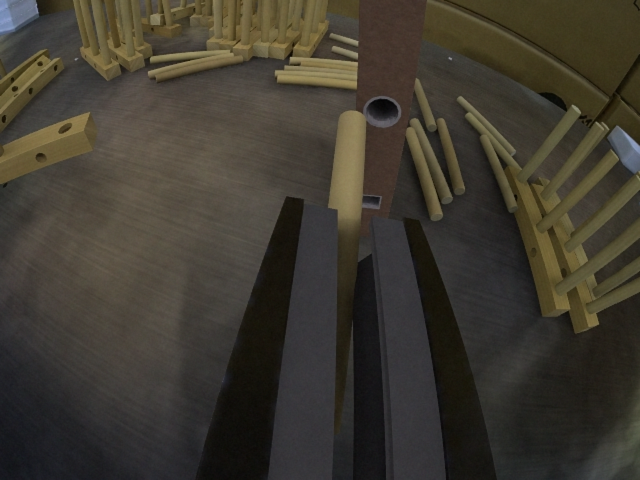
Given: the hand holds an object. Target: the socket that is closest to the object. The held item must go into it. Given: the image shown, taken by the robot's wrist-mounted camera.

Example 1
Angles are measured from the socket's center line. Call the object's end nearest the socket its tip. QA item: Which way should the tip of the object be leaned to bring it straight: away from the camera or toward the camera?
The tip should be leaned 11° away from the camera.
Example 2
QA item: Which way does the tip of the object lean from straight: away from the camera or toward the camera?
The tip leans 11° toward the camera.
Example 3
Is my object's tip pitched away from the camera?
No.
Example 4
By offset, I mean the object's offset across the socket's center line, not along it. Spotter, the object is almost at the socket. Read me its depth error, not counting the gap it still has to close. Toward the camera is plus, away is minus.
+6.8 mm
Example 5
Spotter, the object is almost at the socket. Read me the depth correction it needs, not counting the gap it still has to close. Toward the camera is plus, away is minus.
-6.8 mm
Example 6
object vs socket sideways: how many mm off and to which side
10.6 mm, left
